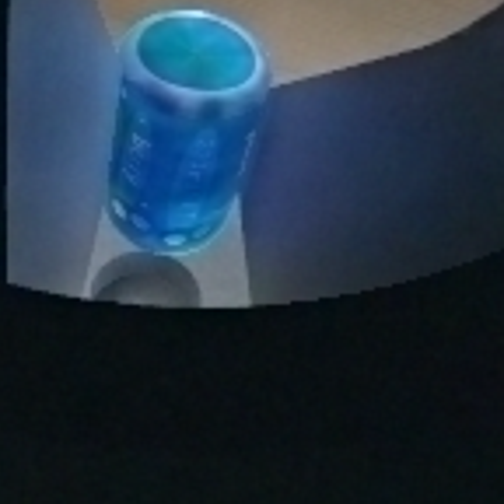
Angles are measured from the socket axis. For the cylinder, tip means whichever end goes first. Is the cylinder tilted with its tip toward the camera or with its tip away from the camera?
It's tilted 4° with its tip toward the camera.
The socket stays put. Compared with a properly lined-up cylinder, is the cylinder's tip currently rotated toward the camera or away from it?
The tip is rotated 4° toward the camera.
